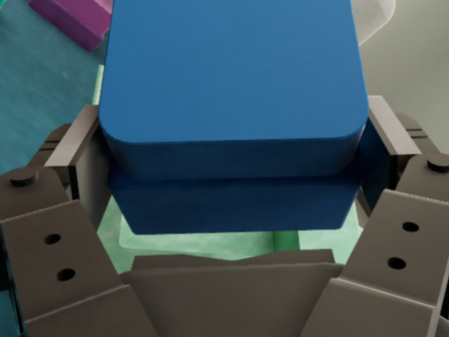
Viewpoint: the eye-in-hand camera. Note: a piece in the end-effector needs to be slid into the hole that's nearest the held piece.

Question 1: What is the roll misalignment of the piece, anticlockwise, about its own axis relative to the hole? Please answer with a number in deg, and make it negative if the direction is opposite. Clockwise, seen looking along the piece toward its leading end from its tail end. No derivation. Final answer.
0.2
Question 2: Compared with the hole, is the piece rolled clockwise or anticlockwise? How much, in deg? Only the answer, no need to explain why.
0.2° anticlockwise
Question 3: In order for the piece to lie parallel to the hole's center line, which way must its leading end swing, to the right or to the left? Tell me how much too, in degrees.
11.4° left
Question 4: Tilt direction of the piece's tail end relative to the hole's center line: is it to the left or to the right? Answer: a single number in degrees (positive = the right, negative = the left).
-11.4
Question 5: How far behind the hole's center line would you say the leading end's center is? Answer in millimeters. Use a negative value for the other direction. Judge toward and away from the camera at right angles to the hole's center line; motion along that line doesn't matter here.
-8.1
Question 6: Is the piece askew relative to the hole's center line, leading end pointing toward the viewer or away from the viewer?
away
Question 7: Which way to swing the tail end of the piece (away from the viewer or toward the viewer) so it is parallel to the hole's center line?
away
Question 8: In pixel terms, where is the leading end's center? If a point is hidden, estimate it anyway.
[236, 135]
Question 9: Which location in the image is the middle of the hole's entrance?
[213, 170]
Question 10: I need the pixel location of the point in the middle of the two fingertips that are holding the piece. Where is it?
[235, 134]
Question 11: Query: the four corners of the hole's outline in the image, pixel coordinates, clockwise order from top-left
[136, 92], [286, 110], [301, 258], [118, 247]
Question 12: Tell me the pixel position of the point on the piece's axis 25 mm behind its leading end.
[235, 98]
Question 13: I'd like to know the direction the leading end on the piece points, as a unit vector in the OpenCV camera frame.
[0.00, 0.57, 0.82]
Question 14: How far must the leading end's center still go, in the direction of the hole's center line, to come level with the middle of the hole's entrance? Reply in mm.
39.3 mm
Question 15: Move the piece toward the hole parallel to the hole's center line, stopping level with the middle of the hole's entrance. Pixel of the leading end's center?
[212, 189]
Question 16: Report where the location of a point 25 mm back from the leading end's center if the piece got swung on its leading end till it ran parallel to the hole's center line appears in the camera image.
[255, 92]
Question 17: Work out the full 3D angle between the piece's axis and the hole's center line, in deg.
15.9
